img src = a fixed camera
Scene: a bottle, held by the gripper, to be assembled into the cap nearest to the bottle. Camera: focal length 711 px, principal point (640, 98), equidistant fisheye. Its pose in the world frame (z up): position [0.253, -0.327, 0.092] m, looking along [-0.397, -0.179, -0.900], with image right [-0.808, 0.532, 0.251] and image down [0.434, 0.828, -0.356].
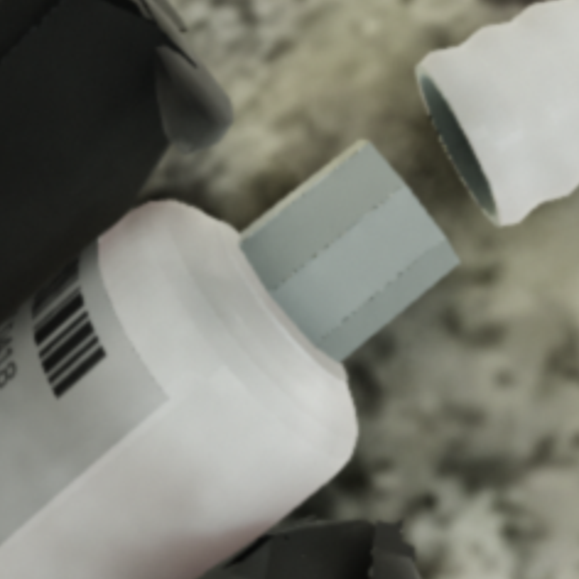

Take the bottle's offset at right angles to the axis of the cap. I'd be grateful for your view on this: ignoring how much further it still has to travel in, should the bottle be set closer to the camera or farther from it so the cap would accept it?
farther
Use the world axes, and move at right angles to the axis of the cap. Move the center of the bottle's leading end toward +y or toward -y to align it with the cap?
-y
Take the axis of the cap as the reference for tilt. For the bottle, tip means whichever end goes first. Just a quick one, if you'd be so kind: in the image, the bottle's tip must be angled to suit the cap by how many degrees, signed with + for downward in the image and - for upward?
+10°
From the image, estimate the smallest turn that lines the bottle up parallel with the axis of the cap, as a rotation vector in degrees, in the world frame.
[0, -1, -10]
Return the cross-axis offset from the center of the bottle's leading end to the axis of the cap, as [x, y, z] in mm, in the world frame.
[0.0, -3.6, -3.6]
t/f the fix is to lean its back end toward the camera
false
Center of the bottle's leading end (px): (409, 200)
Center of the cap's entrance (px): (457, 146)
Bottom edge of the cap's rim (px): (495, 218)
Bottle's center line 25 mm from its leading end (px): (222, 351)
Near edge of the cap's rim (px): (468, 139)
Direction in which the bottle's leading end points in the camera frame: [0.70, -0.58, 0.41]
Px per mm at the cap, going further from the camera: 1.3
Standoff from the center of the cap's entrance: 7.6 mm
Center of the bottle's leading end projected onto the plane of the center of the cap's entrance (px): (473, 165)
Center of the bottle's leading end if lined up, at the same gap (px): (395, 178)
